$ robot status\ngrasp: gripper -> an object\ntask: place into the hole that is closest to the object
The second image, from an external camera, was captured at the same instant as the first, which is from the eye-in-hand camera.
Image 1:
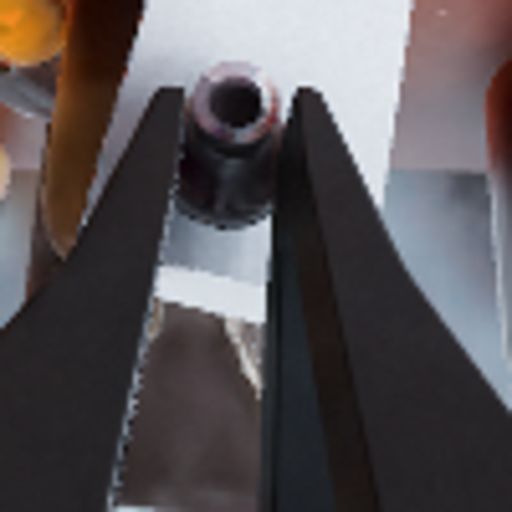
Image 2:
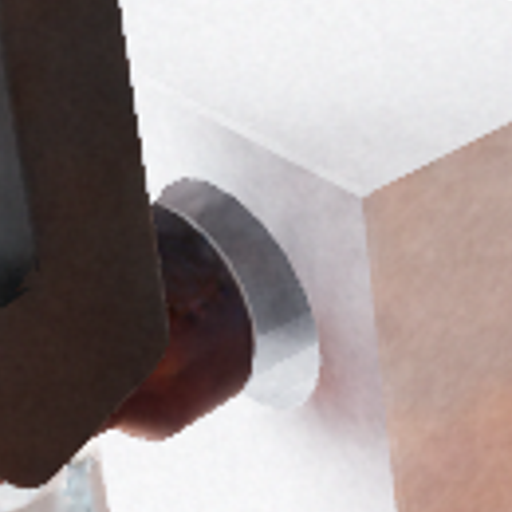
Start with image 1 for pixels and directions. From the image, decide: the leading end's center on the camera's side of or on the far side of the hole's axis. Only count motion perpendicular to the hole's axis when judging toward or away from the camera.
camera's side

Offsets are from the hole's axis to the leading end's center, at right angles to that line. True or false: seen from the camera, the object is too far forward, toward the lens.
True

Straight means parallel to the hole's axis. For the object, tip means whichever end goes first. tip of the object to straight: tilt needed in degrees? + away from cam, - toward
+2°

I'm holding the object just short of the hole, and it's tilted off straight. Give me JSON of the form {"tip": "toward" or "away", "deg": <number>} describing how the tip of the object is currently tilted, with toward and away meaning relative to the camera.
{"tip": "toward", "deg": 2}
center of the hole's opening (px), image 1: [225, 160]
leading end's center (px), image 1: [224, 166]
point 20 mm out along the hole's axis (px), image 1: [237, 115]
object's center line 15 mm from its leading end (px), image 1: [234, 129]
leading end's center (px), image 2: [195, 289]
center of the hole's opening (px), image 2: [233, 293]
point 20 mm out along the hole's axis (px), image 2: [8, 409]
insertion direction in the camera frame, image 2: [0.81, -0.38, 0.45]
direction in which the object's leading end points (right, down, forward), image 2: [0.80, -0.41, 0.44]
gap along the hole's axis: 3.2 mm
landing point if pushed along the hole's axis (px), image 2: [229, 271]
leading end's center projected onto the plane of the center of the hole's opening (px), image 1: [222, 173]

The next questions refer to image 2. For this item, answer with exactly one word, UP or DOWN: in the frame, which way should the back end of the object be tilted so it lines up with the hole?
UP

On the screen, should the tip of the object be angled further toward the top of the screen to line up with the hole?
No
